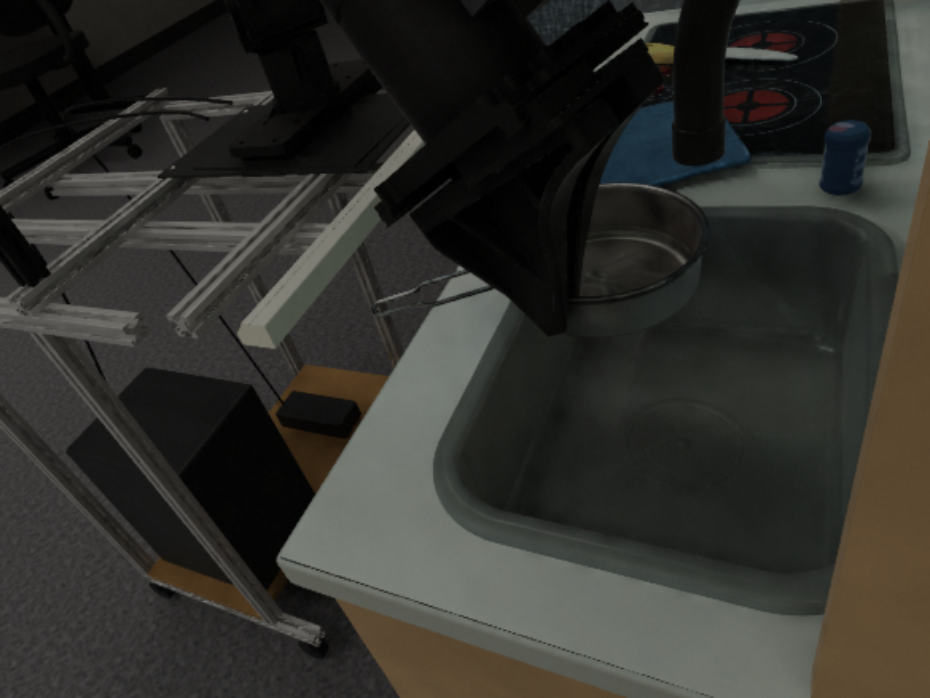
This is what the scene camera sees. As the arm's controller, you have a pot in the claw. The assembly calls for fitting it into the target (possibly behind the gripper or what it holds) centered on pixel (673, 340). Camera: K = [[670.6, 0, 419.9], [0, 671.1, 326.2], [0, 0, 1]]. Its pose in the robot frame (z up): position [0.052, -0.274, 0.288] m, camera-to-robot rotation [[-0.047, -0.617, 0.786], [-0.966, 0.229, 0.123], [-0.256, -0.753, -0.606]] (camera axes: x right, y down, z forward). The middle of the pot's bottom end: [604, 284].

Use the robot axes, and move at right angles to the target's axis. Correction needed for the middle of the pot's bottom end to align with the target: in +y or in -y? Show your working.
Move right ≈ 30.5 mm, along [-0.24, -0.97, 0.00]
Move away from the camera ≈ -27.0 mm, along [0.97, -0.24, 0.00]
y: 30.5 × -0.97 + -27.0 × -0.24 = -23.1 mm
Answer: -y

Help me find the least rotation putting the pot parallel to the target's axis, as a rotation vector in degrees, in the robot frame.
[0, 0, 0]

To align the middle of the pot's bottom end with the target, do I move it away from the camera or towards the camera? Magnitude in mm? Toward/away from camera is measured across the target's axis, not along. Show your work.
Bottom at [604, 284], target at [673, 340]
Gap along the axis ≈ 17.0 mm
Pushed straight in, it lands at [607, 309]
Its miss has a component of 35.1 px away from the camera
Scale that way ≈ 1.3 px/mm
Offset = 35.1 / 1.3 = 27.0 mm
Answer: towards, 27.0 mm

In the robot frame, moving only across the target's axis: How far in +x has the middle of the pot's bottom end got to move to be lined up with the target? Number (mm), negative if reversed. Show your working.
Move right ≈ 30.5 mm, along [-0.24, -0.97, 0.00]
Move away from the camera ≈ -27.0 mm, along [0.97, -0.24, 0.00]
x: 30.5 × -0.24 + -27.0 × 0.97 = -33.5 mm
Answer: -33.5

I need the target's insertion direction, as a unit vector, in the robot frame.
[0.00, 0.00, -1.00]

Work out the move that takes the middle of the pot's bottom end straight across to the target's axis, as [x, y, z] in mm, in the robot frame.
[-33.6, -23.1, 0.0]
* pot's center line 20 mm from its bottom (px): [600, 251]
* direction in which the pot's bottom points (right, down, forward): [0.26, 0.76, 0.60]
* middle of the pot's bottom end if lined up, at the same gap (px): [672, 313]
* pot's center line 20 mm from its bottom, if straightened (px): [600, 252]
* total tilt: 0°
